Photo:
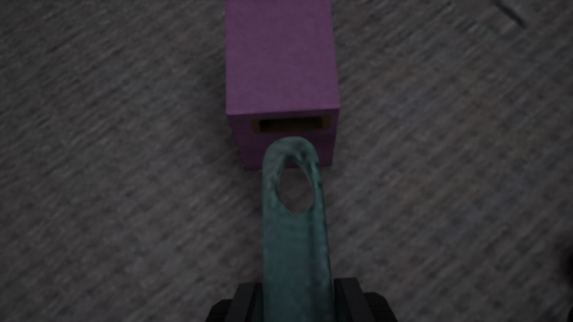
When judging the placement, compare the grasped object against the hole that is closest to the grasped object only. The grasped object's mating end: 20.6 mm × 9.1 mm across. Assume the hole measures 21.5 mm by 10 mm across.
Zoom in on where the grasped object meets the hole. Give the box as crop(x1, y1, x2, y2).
crop(110, 2, 430, 322)
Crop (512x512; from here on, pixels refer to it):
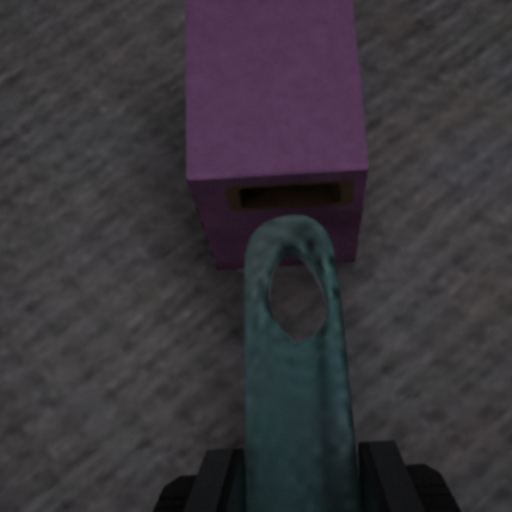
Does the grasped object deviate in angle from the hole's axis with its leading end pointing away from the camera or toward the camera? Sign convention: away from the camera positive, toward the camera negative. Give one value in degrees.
-6
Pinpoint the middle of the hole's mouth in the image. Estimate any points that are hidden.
(290, 195)
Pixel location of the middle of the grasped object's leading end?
(289, 219)
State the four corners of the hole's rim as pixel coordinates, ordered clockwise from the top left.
(238, 188), (341, 182), (340, 202), (242, 208)
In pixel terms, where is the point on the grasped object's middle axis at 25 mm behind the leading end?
(296, 337)
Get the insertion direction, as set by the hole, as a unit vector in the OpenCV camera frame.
[-0.05, -0.93, 0.36]
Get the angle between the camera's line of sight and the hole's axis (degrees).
65
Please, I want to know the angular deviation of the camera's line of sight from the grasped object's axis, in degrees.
72
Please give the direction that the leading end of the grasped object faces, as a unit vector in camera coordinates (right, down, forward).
[-0.05, -0.96, 0.26]
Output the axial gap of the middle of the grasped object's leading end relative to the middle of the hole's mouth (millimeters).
5
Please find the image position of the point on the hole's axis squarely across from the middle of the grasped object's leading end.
(291, 219)
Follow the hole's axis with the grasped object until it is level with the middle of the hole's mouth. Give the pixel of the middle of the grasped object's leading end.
(287, 195)
